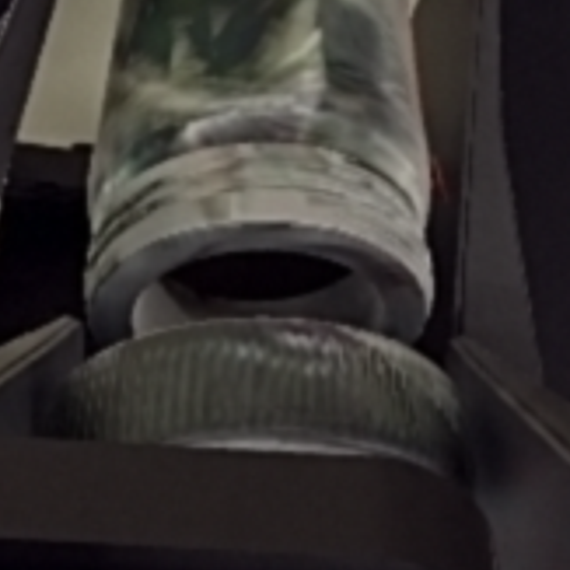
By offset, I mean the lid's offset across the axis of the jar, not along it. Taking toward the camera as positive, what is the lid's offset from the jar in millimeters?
-6.0 mm
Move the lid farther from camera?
No
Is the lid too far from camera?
Yes
